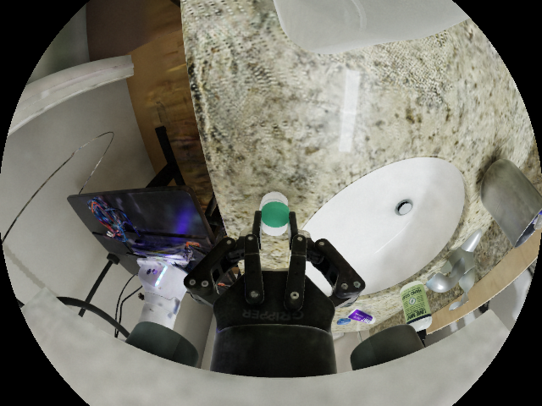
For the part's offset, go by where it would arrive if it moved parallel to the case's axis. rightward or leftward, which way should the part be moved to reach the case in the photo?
leftward
